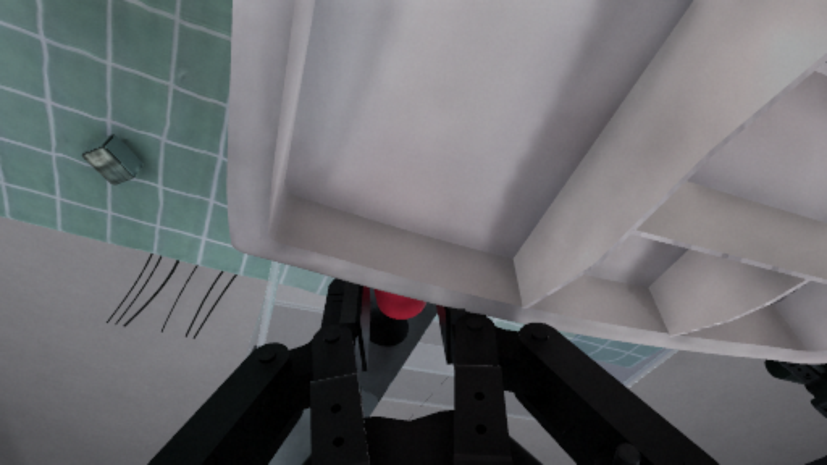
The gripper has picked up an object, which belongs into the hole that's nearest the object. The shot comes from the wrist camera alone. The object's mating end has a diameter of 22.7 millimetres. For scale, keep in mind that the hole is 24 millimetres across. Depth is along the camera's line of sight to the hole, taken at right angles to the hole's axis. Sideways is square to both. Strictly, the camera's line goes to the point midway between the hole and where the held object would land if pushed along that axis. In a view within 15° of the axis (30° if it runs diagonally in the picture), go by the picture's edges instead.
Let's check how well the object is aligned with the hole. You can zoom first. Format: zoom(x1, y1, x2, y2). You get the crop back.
zoom(310, 220, 480, 390)
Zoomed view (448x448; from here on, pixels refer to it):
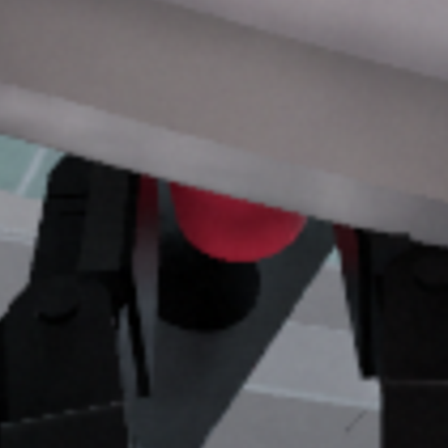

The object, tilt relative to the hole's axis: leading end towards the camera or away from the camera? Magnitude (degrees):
10° away

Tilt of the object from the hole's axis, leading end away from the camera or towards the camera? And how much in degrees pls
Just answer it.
10° away

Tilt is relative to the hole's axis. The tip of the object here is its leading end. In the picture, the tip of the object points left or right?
right

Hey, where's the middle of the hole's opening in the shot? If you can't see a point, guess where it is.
(193, 269)

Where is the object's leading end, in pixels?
(242, 213)

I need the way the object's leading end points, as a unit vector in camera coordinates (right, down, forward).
[0.01, 0.70, 0.72]

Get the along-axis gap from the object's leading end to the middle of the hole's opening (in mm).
19.1

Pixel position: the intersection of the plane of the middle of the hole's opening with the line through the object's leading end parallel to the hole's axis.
(205, 279)
